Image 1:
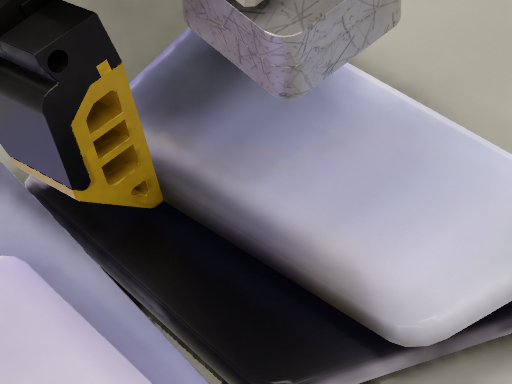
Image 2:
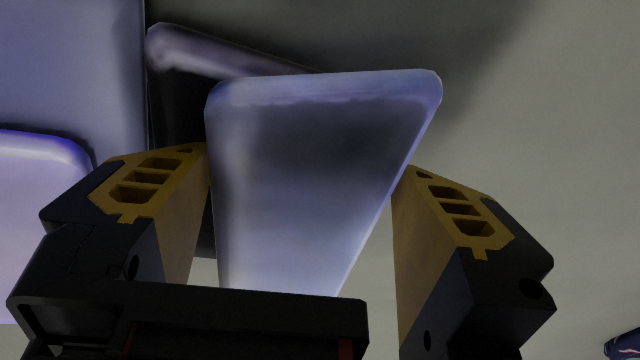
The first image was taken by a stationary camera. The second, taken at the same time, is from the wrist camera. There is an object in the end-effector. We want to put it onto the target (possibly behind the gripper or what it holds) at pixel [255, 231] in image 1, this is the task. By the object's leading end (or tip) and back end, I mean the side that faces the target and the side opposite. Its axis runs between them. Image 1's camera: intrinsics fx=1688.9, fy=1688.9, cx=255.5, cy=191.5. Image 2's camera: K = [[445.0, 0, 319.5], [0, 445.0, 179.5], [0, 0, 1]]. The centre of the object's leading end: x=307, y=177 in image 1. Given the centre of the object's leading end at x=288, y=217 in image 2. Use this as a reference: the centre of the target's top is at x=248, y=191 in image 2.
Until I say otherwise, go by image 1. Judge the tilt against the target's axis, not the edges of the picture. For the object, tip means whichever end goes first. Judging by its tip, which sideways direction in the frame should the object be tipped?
Left

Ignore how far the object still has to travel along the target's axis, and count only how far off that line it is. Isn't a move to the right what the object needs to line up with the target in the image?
No

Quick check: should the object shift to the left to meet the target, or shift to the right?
It should shift to the left.

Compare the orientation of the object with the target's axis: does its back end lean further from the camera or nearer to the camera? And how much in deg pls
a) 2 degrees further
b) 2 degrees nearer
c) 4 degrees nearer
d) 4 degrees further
c

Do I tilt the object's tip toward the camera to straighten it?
Yes.

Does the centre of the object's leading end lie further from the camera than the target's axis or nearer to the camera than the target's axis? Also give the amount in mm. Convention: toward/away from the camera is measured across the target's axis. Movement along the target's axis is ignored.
5.9 mm further

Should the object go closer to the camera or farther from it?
Closer
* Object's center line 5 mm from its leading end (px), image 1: x=302, y=163
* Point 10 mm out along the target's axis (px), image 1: x=251, y=202
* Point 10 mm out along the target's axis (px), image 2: x=249, y=210
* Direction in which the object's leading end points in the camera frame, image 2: [0.03, -0.77, 0.64]
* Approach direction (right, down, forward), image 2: [-0.14, -0.79, 0.59]
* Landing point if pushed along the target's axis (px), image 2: x=285, y=195
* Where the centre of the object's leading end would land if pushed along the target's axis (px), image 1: x=311, y=211
